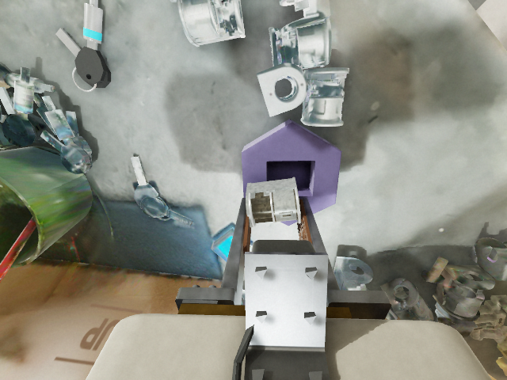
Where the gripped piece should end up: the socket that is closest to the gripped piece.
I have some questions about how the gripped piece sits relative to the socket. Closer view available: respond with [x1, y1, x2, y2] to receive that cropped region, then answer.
[210, 130, 370, 290]
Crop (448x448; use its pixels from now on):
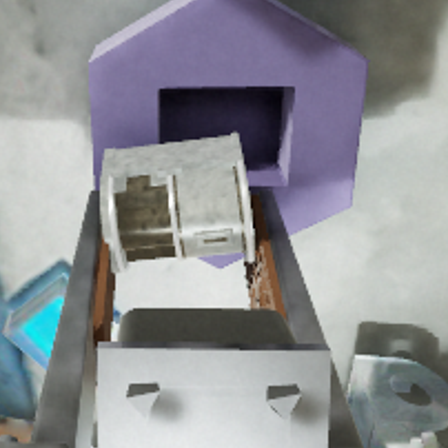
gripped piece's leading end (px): (176, 183)
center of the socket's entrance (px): (224, 137)
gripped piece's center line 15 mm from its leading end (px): (177, 214)
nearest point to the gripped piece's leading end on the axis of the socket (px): (225, 145)
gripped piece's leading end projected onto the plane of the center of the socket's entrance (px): (176, 175)
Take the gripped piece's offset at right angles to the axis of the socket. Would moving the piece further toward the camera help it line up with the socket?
Yes
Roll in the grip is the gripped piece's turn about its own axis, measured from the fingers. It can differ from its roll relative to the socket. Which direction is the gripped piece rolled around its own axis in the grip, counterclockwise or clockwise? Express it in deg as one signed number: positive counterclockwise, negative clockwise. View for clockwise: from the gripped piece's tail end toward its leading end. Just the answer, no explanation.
8
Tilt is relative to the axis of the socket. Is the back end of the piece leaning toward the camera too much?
No
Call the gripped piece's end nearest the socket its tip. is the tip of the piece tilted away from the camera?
no
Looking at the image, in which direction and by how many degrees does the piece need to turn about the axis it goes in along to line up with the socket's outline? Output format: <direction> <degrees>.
clockwise 8
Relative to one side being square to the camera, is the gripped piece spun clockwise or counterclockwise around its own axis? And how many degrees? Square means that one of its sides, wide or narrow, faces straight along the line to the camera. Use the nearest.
5° counterclockwise
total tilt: 9°
